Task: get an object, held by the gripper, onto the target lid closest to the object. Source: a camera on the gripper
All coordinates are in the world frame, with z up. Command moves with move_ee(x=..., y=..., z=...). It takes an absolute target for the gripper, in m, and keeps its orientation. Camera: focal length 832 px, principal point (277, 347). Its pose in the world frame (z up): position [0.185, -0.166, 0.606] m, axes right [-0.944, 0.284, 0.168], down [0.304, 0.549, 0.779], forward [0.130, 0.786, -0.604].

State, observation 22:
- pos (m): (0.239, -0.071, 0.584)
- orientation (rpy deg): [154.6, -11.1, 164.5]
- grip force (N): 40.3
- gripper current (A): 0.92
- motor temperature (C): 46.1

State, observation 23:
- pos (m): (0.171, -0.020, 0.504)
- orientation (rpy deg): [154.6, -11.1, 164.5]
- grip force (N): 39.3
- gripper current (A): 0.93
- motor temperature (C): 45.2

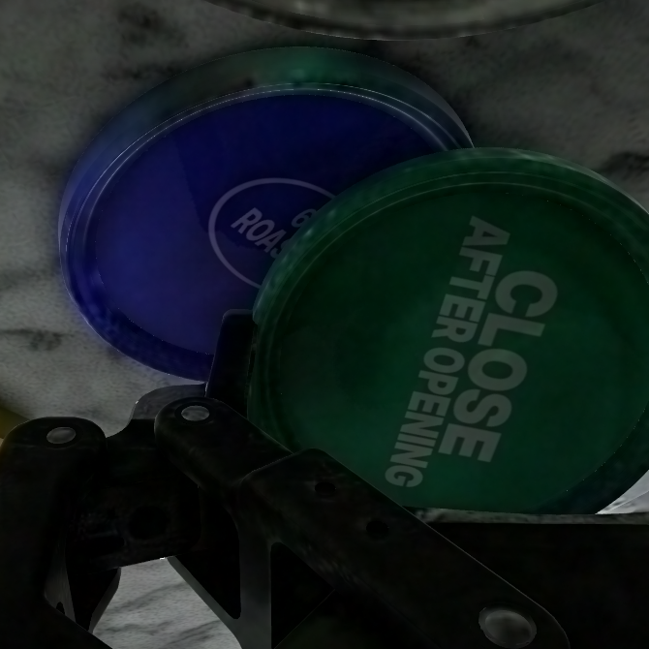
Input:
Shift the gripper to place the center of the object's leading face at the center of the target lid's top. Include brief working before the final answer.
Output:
Now at (0.171, -0.020, 0.504)
Move by (0.028, -0.019, -0.024)
x: 0.171 + 0.028 = 0.199
y: -0.020 - 0.019 = -0.039
z: 0.504 - 0.024 = 0.480
=> move_ee(x=0.199, y=-0.039, z=0.480)

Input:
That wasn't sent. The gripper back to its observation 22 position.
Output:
move_ee(x=0.239, y=-0.071, z=0.584)

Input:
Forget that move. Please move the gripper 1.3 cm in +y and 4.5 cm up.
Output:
move_ee(x=0.171, y=-0.007, z=0.549)
